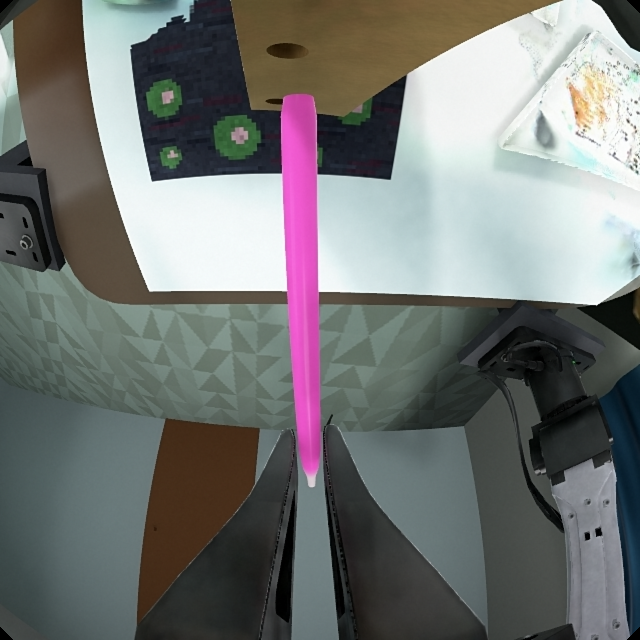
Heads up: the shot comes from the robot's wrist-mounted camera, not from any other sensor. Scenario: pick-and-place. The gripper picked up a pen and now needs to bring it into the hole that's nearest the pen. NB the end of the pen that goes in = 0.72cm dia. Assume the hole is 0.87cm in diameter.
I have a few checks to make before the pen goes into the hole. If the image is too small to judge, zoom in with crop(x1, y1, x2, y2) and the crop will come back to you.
crop(220, 0, 440, 220)
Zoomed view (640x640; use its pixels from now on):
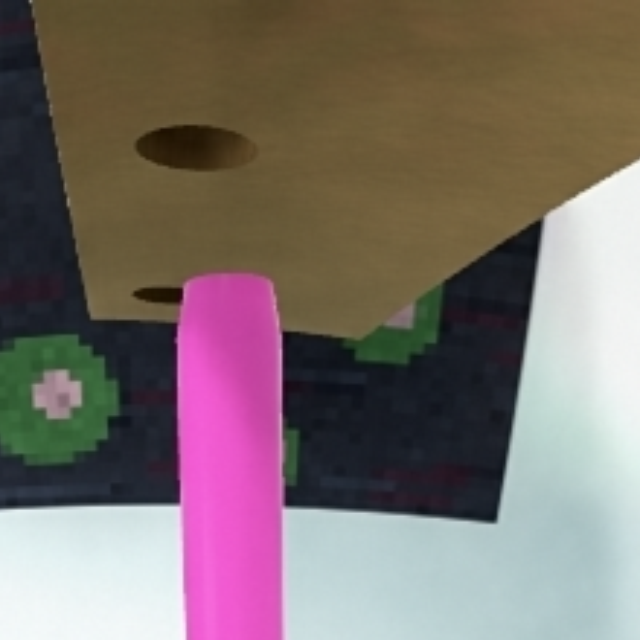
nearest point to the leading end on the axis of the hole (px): [183, 282]
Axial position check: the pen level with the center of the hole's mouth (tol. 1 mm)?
no
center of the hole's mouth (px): [196, 149]
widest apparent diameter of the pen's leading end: 93 px
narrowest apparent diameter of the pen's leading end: 21 px
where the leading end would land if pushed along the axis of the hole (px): [241, 150]
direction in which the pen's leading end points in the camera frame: [-0.01, -0.89, -0.46]
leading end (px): [228, 283]
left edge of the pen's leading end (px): [181, 284]
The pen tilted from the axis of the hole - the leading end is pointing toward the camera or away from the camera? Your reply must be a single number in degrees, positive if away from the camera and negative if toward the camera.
-1.1
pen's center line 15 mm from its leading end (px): [231, 483]
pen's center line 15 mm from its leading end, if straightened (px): [212, 483]
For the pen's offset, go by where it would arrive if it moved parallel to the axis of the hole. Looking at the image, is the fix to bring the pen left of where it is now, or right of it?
The fix is to bring it left.
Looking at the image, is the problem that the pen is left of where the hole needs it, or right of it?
It's right of it.
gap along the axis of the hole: 11.1 mm
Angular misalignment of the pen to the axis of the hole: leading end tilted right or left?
left
